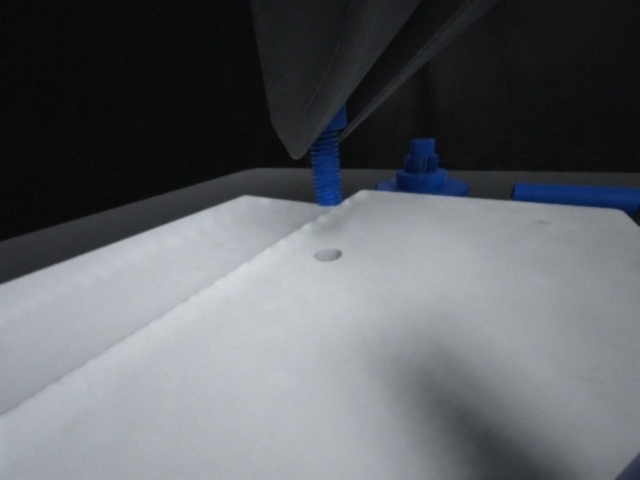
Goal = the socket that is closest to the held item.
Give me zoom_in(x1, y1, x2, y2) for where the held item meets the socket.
zoom_in(240, 100, 420, 280)
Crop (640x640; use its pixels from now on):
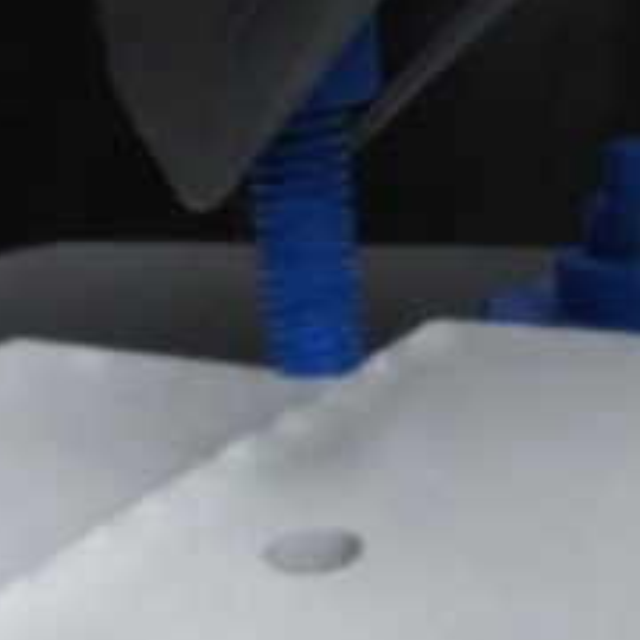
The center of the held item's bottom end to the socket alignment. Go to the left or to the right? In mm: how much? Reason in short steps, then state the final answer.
Lower end at [315, 363], socket at [311, 547]
Gap along the axis ≈ 17.5 mm
Pushed straight in, it lands at [329, 542]
Its miss has a component of 18.2 px to the right
Scale that way ≈ 10.7 px/mm
Offset = 18.2 / 10.7 = 1.7 mm
So: 1.7 mm left
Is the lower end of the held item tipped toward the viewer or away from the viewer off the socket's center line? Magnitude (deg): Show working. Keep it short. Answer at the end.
Lower end at [315, 363]
10 mm back along its center line: [305, 243]
If it were straight, that would be at [306, 243]
The difference has a component of 0.1 px toward the viewer
At about 2.33 px/mm, that's 0.1 / 2.33 = 0.0 mm
Its back end leans asin(0.0 / 10) = 0° that way
So: 0°
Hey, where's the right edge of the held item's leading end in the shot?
[363, 358]
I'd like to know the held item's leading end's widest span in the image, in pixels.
94
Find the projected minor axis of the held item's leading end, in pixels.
30
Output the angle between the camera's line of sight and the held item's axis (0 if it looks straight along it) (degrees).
72
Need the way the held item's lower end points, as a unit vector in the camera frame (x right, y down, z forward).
[0.09, 0.89, 0.45]
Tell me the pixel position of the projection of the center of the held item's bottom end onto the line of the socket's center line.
[295, 368]
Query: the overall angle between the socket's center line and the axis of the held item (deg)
0
